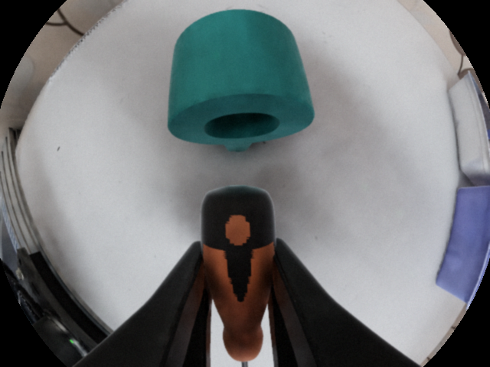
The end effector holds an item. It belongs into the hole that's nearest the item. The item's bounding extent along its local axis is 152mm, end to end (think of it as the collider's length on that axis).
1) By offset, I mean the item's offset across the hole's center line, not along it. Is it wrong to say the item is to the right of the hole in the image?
Yes
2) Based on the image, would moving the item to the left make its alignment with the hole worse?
Yes
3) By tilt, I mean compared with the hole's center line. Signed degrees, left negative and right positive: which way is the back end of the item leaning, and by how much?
-3°
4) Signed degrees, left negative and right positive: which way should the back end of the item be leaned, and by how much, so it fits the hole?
+3°
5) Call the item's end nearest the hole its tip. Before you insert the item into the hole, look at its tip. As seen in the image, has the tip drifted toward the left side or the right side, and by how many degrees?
The right side, 3 degrees
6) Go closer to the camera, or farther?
Farther.
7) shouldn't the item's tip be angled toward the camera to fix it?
no
